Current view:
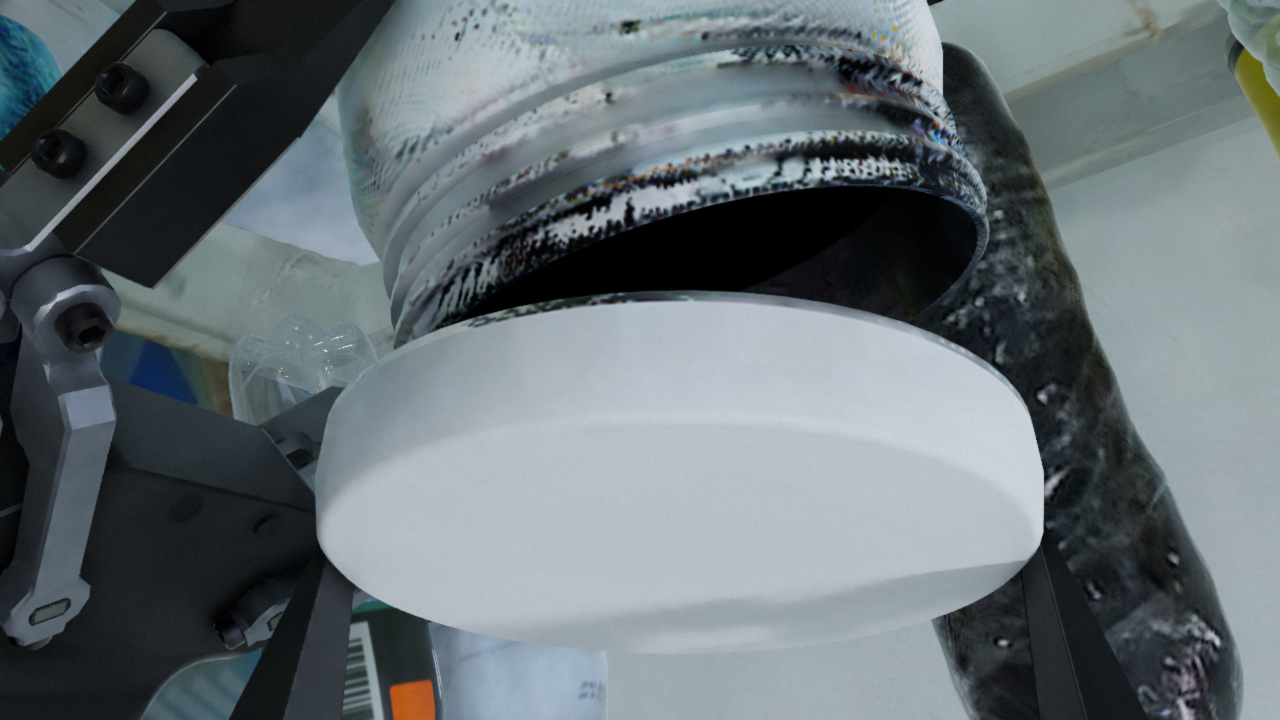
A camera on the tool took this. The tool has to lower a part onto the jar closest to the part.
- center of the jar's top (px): x=701, y=335
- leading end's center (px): x=675, y=475
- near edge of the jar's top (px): x=677, y=209
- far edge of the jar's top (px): x=715, y=408
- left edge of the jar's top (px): x=421, y=413
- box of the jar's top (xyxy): [407, 179, 992, 435]
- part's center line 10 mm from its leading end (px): x=675, y=550
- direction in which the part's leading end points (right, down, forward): [0.01, -0.87, 0.49]
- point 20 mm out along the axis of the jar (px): x=739, y=465
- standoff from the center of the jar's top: 21.5 mm
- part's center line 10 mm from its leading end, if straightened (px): x=695, y=551
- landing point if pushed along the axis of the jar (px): x=634, y=324
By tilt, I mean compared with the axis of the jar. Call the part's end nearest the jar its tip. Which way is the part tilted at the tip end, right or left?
Right
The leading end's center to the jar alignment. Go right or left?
right
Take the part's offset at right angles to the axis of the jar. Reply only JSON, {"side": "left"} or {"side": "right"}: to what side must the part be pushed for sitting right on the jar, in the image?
{"side": "right"}
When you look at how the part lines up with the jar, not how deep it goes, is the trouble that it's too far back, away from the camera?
No
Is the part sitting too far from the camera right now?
No
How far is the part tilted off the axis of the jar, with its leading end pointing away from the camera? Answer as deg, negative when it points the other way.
12
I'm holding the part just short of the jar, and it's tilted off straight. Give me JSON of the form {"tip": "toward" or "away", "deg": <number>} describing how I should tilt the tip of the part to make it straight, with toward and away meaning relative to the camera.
{"tip": "toward", "deg": 12}
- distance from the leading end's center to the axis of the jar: 15.0 mm
